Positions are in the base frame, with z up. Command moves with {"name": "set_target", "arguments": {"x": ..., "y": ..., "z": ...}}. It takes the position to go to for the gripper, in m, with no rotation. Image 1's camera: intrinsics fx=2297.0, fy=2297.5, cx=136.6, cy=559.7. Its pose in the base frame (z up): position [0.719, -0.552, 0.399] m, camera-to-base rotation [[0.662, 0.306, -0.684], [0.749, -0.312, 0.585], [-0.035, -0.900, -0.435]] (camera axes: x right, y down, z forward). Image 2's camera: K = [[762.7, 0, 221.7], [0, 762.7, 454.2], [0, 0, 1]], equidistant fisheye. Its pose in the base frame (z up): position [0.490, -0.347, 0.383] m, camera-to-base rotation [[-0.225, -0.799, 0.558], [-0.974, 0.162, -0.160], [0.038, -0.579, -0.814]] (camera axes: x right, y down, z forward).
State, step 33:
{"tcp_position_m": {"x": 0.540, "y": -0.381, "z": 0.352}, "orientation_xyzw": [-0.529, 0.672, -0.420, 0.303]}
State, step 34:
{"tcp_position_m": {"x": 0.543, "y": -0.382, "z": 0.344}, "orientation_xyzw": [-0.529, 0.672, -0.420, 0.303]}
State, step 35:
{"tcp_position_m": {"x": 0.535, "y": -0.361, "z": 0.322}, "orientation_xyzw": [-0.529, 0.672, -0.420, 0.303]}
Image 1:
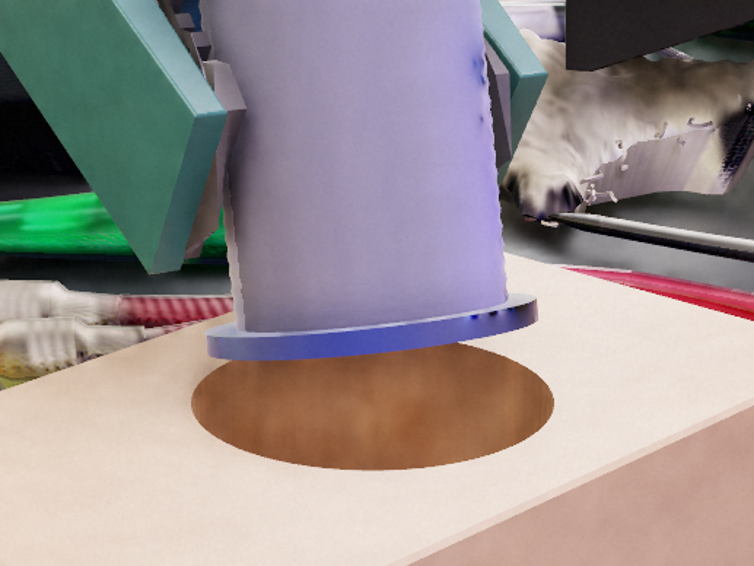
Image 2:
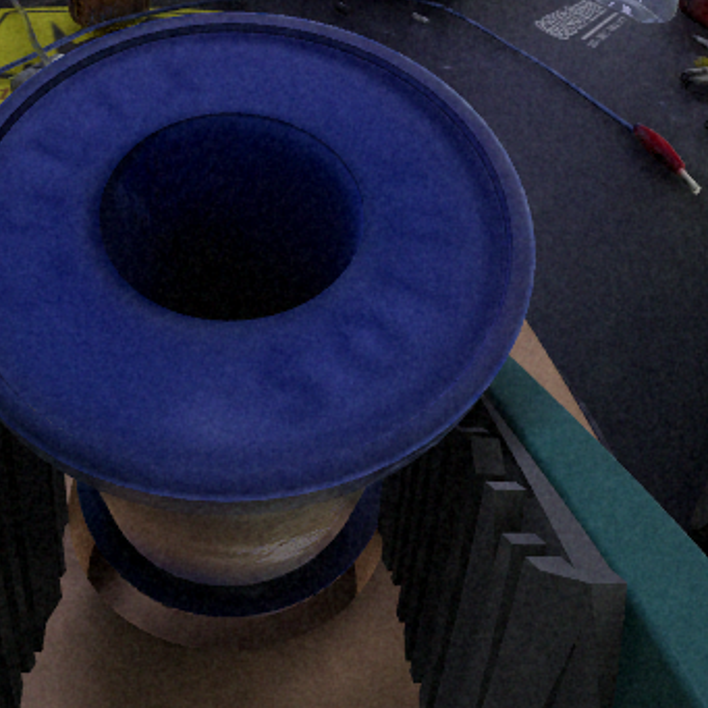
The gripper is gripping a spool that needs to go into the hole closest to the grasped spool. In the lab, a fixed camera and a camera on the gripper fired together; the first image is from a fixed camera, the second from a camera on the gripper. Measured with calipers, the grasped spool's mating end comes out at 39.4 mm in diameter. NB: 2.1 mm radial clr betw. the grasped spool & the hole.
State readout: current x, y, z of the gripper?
{"x": 0.535, "y": -0.361, "z": 0.322}

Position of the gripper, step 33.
{"x": 0.540, "y": -0.381, "z": 0.352}
